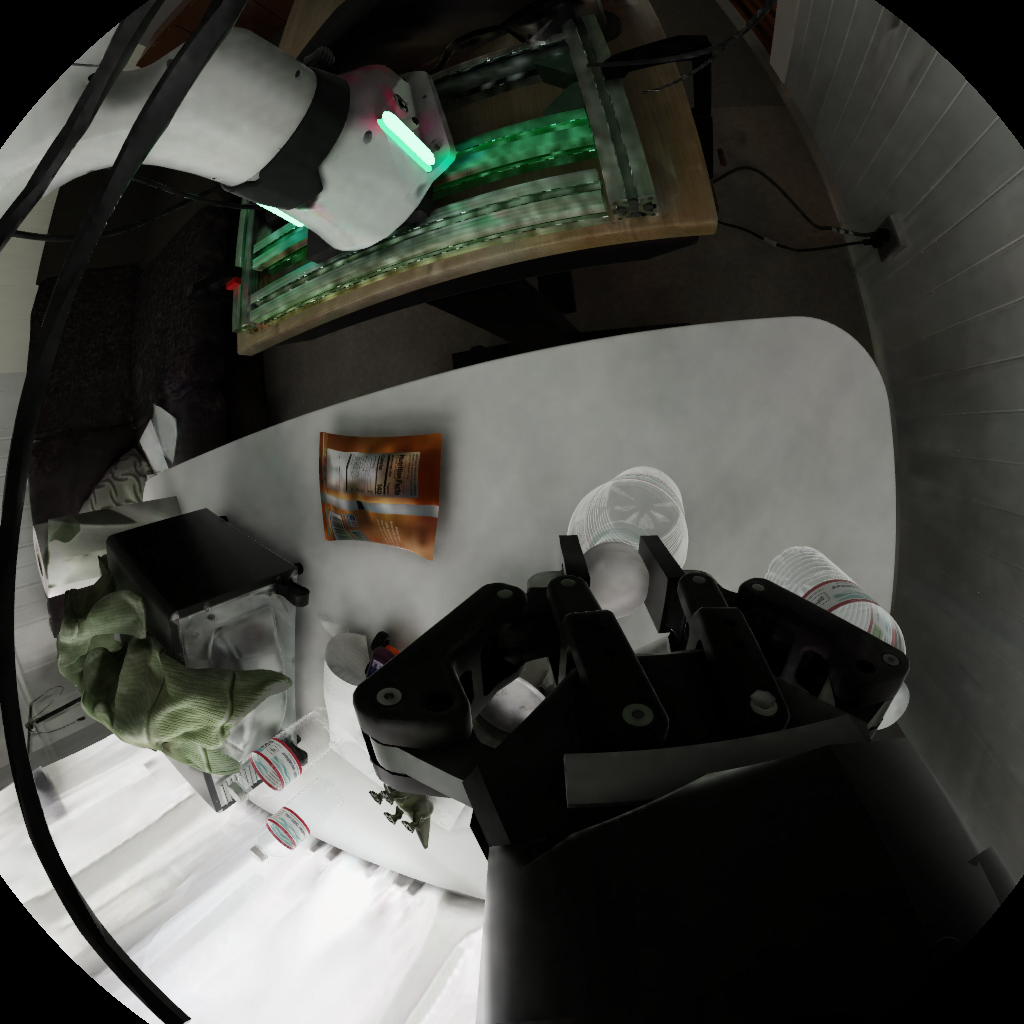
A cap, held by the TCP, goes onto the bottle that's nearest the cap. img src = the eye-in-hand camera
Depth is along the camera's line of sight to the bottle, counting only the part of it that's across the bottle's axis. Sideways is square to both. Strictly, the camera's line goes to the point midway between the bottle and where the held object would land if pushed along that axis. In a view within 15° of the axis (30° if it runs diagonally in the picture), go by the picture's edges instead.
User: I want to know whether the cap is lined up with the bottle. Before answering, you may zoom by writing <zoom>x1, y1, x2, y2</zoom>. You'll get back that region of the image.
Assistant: <zoom>540, 490, 690, 640</zoom>
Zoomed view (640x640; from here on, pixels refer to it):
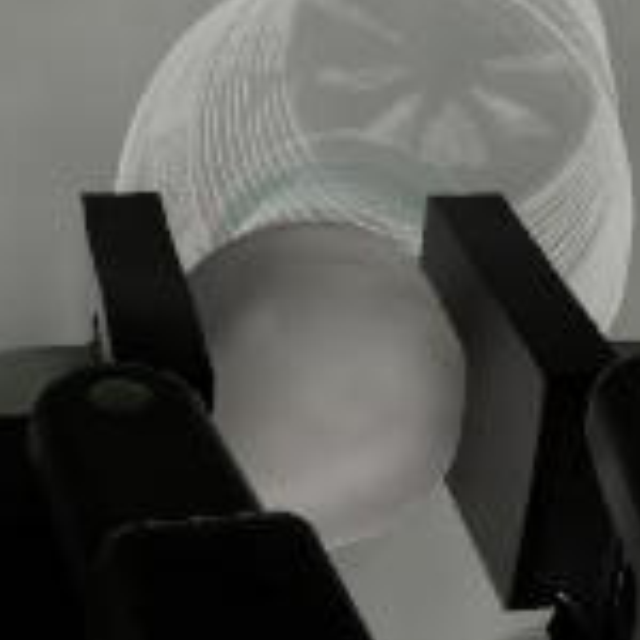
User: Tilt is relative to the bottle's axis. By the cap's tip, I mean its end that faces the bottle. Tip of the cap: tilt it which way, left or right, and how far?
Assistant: 21° to the right
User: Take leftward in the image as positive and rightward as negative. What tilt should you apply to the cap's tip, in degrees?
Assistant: -21°
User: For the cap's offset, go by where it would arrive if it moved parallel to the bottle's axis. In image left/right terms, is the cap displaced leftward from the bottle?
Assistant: Yes
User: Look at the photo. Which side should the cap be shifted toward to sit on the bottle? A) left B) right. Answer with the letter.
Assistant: B
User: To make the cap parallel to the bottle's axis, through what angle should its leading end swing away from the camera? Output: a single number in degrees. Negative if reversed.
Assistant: 2
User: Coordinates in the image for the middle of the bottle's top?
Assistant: (334, 299)
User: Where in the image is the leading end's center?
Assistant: (297, 362)
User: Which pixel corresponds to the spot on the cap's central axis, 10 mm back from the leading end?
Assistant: (318, 415)
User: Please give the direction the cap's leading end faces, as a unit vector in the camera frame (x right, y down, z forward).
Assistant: [0.03, -0.31, 0.95]
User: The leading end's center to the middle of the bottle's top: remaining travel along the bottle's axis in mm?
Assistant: 22.1 mm
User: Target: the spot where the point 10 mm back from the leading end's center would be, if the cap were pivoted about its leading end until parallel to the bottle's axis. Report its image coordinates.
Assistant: (280, 398)
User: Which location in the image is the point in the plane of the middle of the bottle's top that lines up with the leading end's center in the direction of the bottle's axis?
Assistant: (328, 297)
